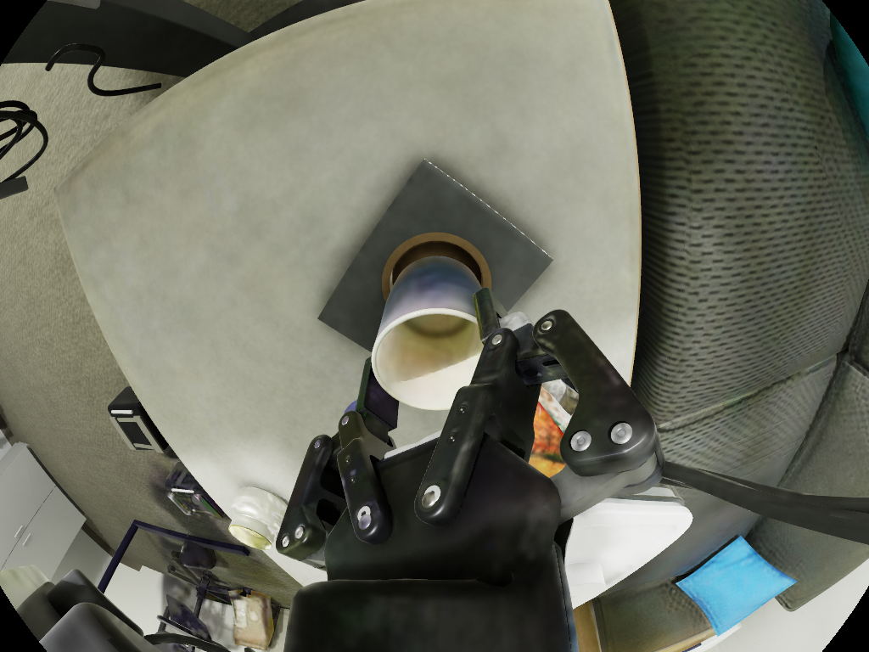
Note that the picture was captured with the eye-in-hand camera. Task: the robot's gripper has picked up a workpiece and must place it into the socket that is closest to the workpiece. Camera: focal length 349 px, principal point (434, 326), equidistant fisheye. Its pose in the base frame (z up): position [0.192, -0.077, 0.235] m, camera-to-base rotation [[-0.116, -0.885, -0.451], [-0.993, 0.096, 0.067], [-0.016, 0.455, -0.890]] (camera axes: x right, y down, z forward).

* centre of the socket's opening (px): (436, 286)
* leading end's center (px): (436, 295)
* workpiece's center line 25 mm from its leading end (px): (437, 317)
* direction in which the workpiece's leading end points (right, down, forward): [0.00, -0.57, 0.82]
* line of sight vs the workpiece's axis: 30 deg
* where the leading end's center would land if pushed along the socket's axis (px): (437, 287)
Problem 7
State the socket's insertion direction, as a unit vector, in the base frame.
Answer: [0.00, 0.00, -1.00]
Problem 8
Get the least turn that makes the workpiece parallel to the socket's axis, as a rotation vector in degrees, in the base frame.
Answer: [0, 7, 0]
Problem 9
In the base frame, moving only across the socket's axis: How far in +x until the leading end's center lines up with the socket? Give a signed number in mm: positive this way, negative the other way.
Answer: 0.4
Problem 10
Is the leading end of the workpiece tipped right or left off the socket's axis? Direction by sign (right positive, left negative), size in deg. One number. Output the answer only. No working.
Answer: -1
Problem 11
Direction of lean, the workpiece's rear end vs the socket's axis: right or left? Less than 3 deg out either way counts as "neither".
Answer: neither
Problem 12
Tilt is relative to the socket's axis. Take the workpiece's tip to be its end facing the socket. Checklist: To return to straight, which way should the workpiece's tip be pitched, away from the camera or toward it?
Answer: The tip should be pitched 7° away from the camera.
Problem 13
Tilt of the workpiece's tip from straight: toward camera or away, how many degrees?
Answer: Toward, 7°
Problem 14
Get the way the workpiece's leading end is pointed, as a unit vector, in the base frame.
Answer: [0.13, 0.00, -0.99]
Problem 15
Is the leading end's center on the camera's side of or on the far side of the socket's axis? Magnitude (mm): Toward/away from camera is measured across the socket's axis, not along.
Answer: 0.3 mm to the far side
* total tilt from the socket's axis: 7 deg
